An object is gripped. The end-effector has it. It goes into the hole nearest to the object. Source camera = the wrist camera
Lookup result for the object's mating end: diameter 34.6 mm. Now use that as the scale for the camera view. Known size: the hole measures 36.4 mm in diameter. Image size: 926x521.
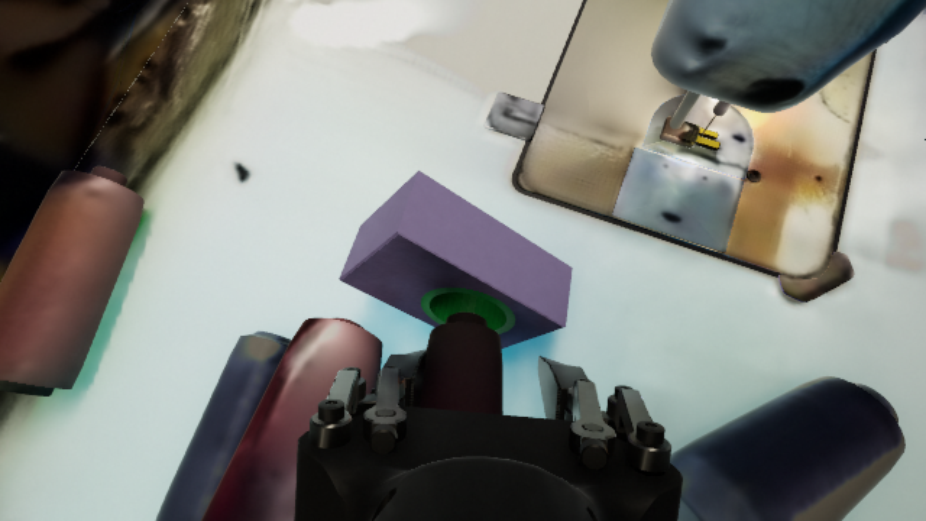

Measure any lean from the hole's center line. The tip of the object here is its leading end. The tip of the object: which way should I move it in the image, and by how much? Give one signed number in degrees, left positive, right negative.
-8°

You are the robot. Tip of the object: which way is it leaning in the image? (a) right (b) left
b

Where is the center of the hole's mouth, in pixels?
(467, 313)

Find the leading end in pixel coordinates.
(466, 320)

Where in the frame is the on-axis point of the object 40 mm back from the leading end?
(460, 406)

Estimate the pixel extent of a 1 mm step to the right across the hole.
2.2

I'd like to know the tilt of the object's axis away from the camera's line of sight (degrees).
63°

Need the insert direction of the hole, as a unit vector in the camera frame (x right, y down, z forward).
[0.21, -0.82, 0.53]

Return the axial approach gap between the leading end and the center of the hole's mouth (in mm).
3.7 mm

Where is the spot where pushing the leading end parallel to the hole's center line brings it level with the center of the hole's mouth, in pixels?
(468, 313)

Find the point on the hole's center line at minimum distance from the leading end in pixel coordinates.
(465, 320)
